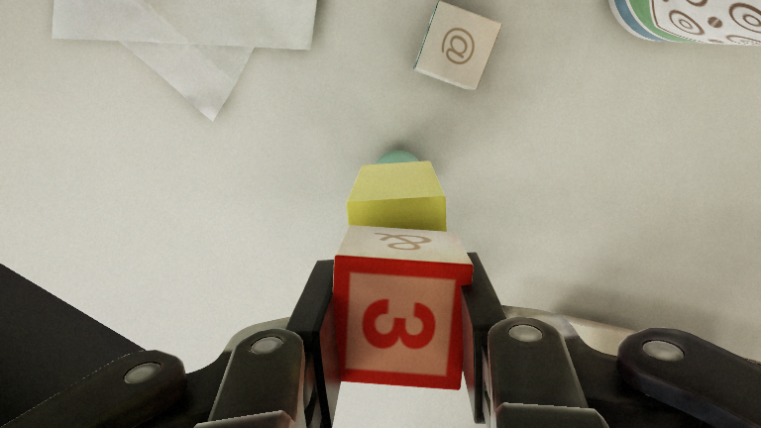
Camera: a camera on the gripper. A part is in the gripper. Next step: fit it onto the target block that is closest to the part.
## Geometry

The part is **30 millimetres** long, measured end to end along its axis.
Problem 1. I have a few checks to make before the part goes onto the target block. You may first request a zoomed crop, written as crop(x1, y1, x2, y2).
crop(280, 120, 540, 380)
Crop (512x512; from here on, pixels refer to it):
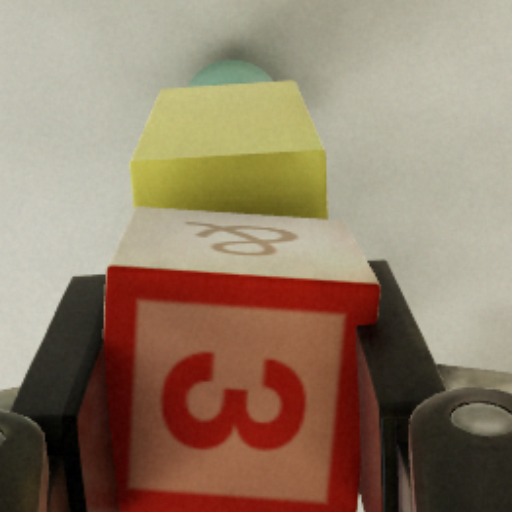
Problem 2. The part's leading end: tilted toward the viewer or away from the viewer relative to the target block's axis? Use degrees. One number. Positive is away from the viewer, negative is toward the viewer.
5
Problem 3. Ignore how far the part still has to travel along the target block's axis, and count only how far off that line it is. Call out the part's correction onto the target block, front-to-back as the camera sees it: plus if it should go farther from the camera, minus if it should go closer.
-7.8 mm
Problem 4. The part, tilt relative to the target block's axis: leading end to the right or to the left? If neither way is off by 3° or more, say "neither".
neither
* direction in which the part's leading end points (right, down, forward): [0.03, -0.19, 0.98]
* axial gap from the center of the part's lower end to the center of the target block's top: 6.1 mm
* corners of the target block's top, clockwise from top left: (127, 160), (327, 148), (333, 331), (144, 341)
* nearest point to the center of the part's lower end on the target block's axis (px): (232, 262)
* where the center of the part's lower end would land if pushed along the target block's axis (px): (232, 296)
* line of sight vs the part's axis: 19°
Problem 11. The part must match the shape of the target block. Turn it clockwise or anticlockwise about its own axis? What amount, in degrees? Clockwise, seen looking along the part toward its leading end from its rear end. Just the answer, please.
7° anticlockwise
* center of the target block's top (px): (232, 248)
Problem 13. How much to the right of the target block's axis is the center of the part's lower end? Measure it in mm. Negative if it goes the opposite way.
-0.1
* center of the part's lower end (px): (232, 313)
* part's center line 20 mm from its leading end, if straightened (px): (233, 380)
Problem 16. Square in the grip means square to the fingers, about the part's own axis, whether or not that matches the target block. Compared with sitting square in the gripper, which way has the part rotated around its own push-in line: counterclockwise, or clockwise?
It has rotated clockwise, by 8 degrees.
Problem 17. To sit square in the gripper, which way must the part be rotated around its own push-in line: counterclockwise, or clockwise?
It must be rotated counterclockwise, by 8 degrees.
